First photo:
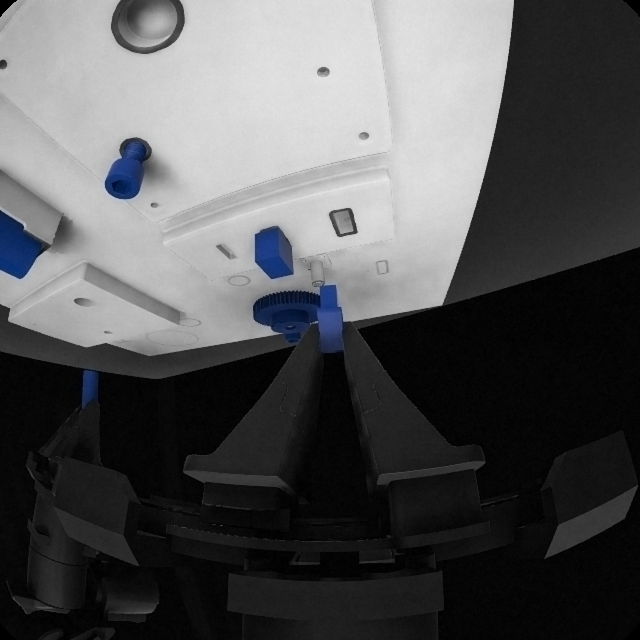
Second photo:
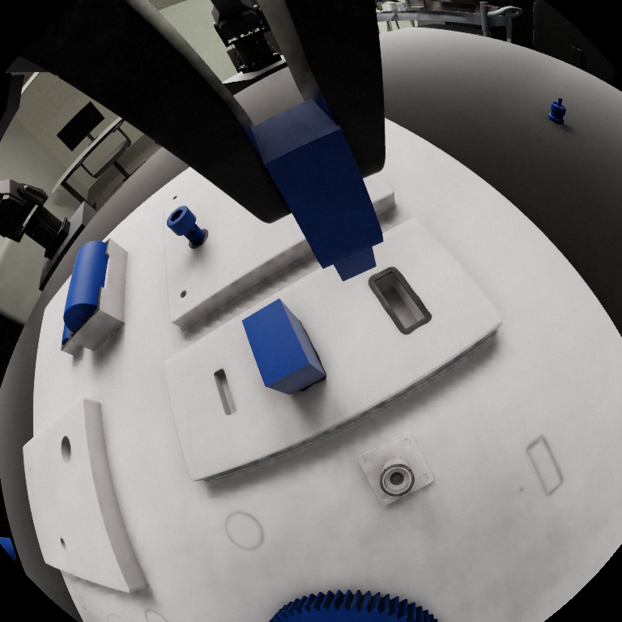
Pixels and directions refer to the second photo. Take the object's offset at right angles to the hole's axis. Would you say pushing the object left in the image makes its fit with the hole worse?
Yes
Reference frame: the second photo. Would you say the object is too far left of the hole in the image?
Yes
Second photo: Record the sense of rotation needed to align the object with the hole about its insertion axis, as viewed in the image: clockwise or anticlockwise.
anticlockwise
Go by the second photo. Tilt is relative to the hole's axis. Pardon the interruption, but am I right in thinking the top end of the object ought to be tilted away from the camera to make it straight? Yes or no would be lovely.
Yes
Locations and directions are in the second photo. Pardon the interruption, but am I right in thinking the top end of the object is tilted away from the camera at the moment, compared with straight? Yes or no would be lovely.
No
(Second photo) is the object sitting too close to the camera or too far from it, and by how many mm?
too close to the camera, 2.5 mm
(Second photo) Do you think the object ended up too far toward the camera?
Yes
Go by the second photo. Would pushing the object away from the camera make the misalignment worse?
No
